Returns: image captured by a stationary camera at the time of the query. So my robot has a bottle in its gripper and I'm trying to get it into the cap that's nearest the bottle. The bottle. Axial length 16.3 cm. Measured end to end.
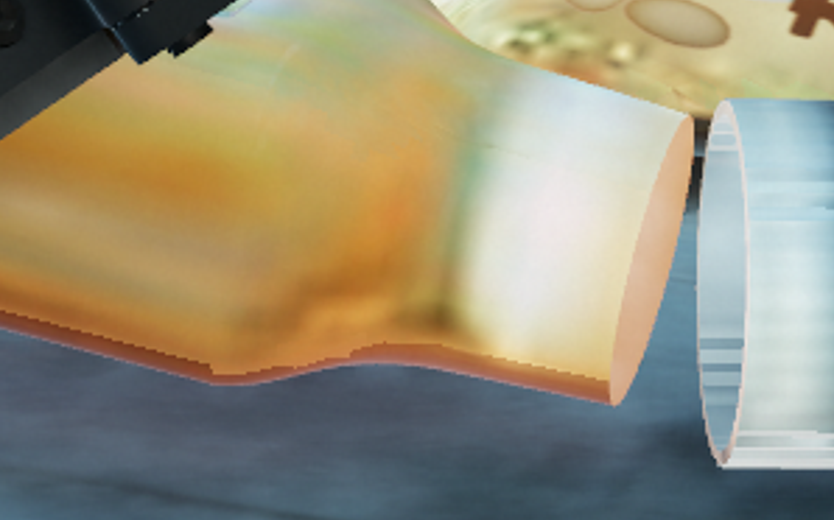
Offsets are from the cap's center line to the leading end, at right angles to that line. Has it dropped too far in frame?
No

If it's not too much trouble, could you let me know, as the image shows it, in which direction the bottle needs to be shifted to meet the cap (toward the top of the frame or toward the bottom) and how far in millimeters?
Toward the bottom of the frame, 2.3 mm

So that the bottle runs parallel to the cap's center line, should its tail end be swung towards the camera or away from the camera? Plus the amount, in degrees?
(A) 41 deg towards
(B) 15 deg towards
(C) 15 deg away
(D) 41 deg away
B

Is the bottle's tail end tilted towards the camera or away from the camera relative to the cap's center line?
away

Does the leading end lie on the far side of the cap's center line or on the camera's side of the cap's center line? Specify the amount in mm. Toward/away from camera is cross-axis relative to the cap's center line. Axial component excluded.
far side, 2.1 mm

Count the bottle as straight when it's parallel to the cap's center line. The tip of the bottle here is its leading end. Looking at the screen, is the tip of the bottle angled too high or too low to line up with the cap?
Too low

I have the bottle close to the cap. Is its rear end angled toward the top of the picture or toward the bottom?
Top

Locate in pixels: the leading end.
(652, 260)

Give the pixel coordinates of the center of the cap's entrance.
(722, 282)

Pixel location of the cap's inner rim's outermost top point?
(724, 111)

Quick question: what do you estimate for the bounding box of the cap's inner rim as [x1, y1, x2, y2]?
[698, 113, 747, 451]

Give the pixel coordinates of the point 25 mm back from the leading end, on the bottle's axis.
(434, 203)

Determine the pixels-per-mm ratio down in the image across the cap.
9.1

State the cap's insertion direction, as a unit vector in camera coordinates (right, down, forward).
[0.99, 0.01, 0.13]

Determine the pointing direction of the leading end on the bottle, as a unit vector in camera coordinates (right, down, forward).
[0.96, 0.25, -0.14]

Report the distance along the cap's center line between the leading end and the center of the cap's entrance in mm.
7.5 mm

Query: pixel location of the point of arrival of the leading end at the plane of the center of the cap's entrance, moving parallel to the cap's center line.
(719, 261)

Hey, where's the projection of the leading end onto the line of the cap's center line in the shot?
(654, 282)
